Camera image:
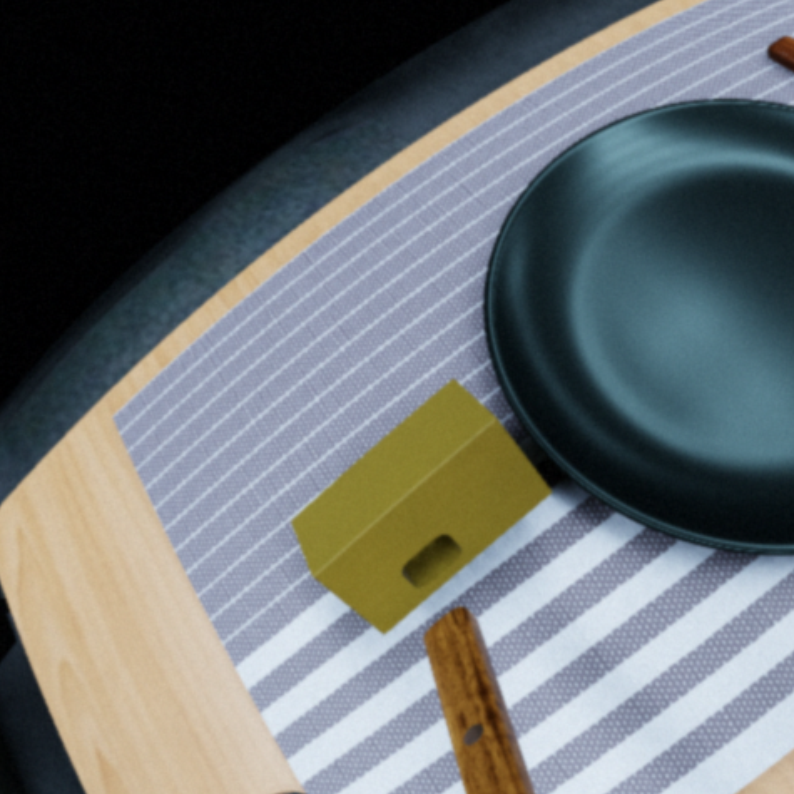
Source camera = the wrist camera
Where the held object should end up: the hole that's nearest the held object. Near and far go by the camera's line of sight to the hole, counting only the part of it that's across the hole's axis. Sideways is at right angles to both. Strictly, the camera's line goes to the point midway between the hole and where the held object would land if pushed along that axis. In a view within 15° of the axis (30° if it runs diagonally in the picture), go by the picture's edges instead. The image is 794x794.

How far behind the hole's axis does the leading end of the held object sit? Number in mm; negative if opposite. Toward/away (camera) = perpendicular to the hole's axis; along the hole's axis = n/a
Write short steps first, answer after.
Leading end at [448, 624], hole at [431, 561]
Gap along the axis ≈ 21.7 mm
Pushed straight in, it lands at [425, 585]
Its miss has a component of 16.7 px away from the viewer
Scale that way ≈ 2.41 px/mm
Offset = 16.7 / 2.41 = 6.9 mm
=> 6.9
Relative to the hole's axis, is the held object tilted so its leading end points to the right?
yes
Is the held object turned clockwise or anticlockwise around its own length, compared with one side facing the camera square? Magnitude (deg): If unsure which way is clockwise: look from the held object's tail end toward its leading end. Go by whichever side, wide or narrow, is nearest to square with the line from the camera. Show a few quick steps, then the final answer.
Across its leading end, its midline runs from [431, 639] to [466, 610]
Square to the camera, that would run from [426, 632] to [471, 617]
So it's rolled about 25° anticlockwise
=> 25 deg anticlockwise
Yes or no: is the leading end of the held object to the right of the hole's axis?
no
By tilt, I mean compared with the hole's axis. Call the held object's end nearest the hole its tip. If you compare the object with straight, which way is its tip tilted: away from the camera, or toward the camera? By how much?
Away from the camera, 12 degrees
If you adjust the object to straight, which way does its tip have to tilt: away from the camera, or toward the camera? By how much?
Toward the camera, 12 degrees
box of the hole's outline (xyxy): [402, 534, 461, 587]
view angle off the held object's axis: 32 deg
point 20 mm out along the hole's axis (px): [454, 596]
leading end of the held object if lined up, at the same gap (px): [456, 600]
